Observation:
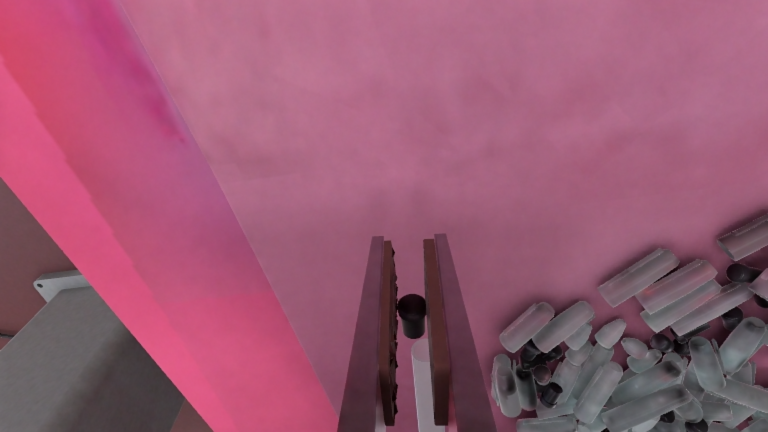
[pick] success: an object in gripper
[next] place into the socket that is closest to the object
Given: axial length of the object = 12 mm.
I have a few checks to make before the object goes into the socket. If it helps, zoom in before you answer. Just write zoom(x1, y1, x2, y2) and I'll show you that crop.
zoom(350, 270, 460, 380)
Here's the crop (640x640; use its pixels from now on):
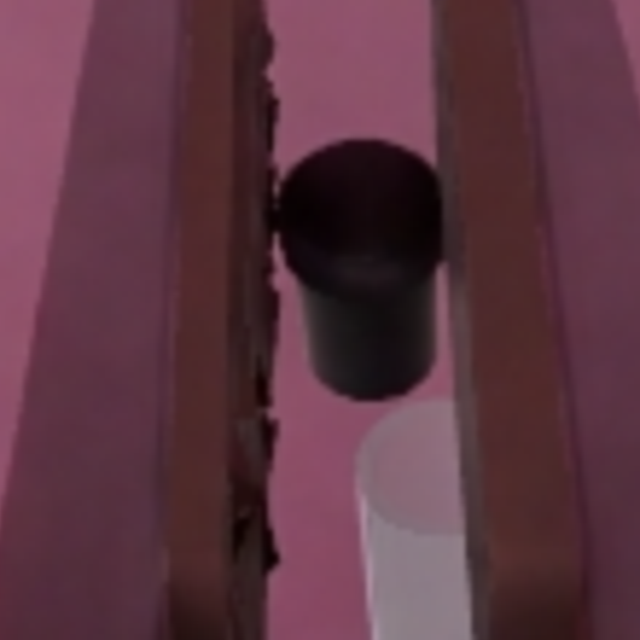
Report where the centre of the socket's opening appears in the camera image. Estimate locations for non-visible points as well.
(443, 466)
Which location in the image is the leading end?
(372, 347)
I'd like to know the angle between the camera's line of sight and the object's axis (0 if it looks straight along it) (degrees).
40 degrees
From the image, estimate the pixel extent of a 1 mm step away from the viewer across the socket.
14.6
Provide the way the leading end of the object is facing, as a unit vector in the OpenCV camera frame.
[0.09, 0.81, 0.57]
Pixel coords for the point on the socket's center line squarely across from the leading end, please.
(435, 346)
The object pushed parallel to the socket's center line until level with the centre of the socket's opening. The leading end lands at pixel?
(382, 466)
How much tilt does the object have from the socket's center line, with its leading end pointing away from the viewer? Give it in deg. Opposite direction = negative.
4
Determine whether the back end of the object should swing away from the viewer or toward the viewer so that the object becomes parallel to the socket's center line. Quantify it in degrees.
away, 4 degrees
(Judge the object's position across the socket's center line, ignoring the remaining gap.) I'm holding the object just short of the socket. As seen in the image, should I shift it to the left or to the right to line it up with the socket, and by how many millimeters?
To the right, 3.3 mm
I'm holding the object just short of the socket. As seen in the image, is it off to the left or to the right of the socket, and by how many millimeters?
To the left, 3.3 mm
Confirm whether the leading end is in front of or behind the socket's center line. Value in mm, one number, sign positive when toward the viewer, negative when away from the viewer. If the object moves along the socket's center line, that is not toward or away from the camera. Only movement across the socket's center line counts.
-0.2
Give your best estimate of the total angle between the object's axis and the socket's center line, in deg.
4 degrees
